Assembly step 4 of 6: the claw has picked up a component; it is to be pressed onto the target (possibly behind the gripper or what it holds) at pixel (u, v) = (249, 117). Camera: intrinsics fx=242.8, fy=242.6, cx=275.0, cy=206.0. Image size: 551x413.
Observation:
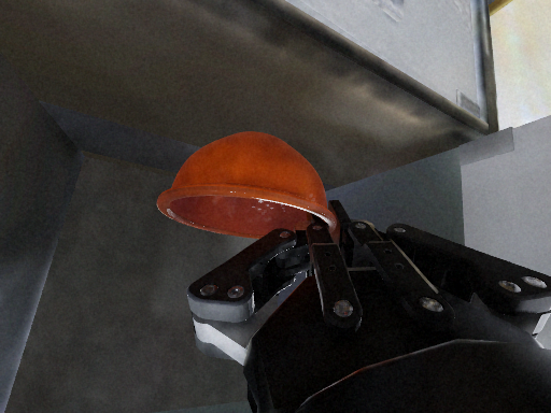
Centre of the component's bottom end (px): (258, 151)
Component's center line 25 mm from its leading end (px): (253, 183)
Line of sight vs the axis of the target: 58°
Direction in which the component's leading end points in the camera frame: [0.09, -0.95, 0.30]
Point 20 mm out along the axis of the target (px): (245, 143)
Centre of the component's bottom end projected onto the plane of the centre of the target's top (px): (261, 125)
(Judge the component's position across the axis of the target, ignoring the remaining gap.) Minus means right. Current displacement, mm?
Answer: -10 mm
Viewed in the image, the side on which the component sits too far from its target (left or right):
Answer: Right
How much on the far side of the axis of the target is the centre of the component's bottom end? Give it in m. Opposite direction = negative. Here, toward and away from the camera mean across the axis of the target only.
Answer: +0.008
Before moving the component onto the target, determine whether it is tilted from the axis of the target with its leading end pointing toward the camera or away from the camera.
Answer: Away
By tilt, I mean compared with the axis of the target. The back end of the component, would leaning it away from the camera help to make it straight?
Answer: Yes
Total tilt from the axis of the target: 5°
